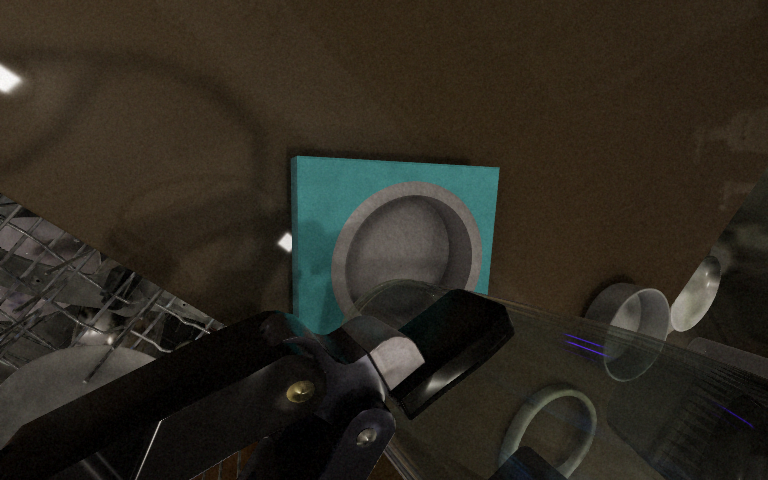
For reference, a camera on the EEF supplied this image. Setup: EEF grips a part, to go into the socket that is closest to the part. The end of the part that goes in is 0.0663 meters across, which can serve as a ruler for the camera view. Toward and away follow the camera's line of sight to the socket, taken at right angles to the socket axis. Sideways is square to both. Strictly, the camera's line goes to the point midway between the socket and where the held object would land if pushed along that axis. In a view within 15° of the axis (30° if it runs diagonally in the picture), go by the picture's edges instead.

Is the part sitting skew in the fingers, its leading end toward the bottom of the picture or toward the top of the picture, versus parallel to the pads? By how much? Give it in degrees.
1° up

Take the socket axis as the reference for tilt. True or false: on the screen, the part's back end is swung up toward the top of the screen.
True

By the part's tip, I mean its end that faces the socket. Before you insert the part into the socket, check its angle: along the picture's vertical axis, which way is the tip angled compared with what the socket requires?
Down

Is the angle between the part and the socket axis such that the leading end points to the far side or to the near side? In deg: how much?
3° to the near side

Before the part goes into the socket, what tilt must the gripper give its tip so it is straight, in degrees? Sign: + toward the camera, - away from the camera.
-3°

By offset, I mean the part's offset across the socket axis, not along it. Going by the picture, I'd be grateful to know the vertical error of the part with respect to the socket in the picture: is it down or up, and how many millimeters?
Down, 35 mm

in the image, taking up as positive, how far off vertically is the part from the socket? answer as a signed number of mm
-35 mm
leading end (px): (395, 346)
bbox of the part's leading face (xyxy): [331, 278, 446, 414]
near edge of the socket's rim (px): (364, 219)
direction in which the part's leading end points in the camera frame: [-0.52, -0.06, 0.85]
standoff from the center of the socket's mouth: 1.5 cm
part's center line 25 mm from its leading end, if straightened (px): (419, 375)
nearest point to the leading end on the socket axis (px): (427, 273)
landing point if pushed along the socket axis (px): (383, 332)
